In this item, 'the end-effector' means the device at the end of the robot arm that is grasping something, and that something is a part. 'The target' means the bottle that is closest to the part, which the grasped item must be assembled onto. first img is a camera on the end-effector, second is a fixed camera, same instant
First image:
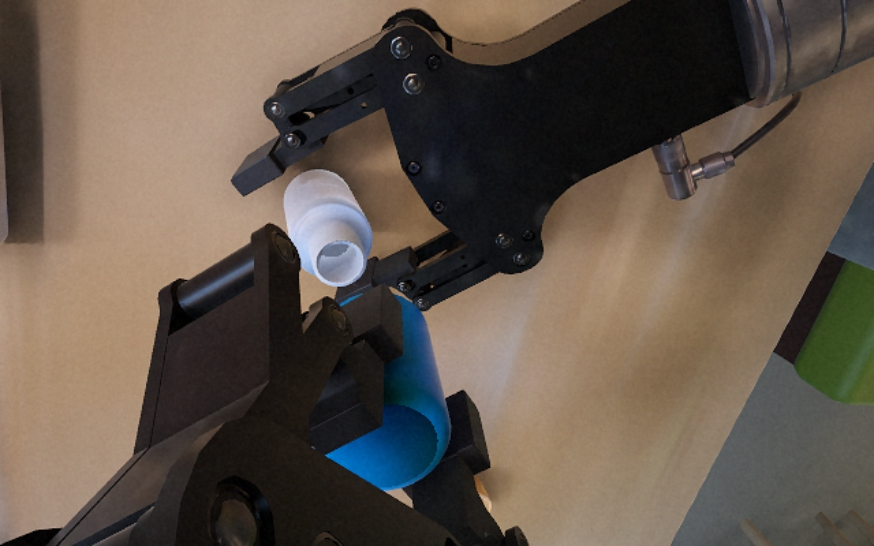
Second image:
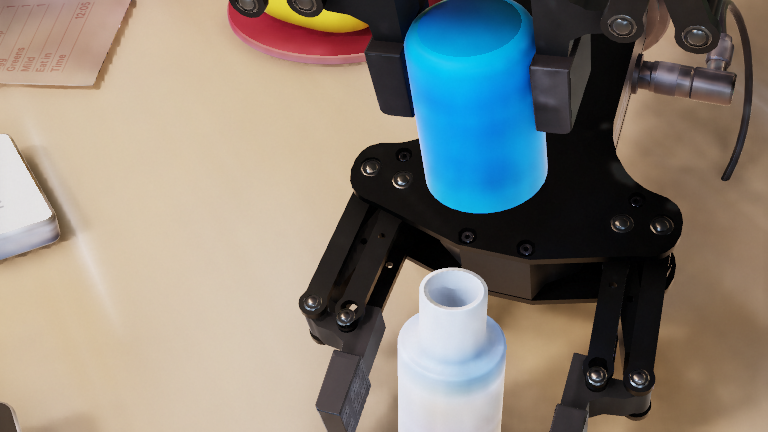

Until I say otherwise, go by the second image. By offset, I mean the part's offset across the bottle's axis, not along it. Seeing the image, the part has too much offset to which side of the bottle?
The right
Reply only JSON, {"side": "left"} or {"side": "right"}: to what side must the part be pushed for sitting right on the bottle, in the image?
{"side": "left"}
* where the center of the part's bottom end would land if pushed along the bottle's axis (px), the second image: [479, 295]
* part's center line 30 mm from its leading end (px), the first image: [381, 420]
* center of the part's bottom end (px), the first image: [376, 338]
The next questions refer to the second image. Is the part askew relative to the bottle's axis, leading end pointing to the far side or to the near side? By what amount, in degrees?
far side, 6.3°
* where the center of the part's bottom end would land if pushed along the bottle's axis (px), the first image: [352, 277]
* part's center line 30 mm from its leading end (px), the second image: [472, 56]
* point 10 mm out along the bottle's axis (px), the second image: [454, 257]
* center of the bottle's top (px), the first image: [340, 262]
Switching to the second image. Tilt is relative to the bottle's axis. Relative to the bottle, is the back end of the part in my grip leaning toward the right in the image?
No
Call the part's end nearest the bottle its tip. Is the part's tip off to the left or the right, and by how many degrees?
The right, 7.2°
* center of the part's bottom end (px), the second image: [486, 170]
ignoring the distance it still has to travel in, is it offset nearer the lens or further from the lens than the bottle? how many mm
nearer the lens, 1.6 mm
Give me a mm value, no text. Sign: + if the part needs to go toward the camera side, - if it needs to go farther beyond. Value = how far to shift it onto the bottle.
-1.6
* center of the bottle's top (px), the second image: [453, 289]
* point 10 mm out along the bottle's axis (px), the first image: [345, 276]
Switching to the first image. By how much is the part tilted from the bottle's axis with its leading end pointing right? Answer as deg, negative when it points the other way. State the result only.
9.1
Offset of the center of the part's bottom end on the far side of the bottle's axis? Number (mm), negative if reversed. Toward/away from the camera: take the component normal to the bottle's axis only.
6.1
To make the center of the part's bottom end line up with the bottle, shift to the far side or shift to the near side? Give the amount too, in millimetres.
near side, 6.1 mm
